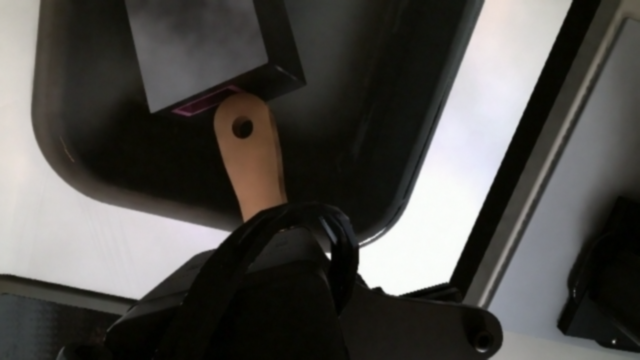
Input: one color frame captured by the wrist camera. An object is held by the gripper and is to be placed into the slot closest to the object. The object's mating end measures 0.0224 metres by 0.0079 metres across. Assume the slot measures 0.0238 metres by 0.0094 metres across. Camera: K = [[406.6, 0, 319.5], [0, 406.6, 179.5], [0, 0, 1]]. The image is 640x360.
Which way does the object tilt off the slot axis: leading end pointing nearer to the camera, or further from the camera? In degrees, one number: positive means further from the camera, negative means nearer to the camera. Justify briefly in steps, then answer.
If it were straight, the object would be seen about 70° from end-on
It's seen about 69° from end-on
Its back end leans 70 - 69 = 1° nearer to the camera, so its leading end points further from the camera
So: 1

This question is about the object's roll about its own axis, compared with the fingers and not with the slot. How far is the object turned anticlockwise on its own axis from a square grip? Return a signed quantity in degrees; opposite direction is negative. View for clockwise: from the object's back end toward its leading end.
13

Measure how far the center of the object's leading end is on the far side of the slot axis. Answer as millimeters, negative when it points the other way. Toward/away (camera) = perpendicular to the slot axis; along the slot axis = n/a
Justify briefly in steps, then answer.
Leading end at (238, 96), slot at (209, 101)
Gap along the axis ≈ 1.2 mm
Pushed straight in, it lands at (237, 93)
Its miss has a component of 2.1 px nearer to the camera
Scale that way ≈ 0.92 px/mm
Offset = 2.1 / 0.92 = 2.3 mm
So: -2.3

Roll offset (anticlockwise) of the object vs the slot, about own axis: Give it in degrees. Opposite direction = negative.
-10
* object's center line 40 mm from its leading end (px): (262, 195)
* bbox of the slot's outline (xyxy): [176, 87, 240, 113]
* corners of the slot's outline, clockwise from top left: (176, 109), (227, 87), (240, 93), (192, 113)
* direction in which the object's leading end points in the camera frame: [-0.26, -0.96, 0.13]
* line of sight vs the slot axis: 70°
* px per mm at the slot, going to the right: 2.6
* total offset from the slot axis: 11.5 mm
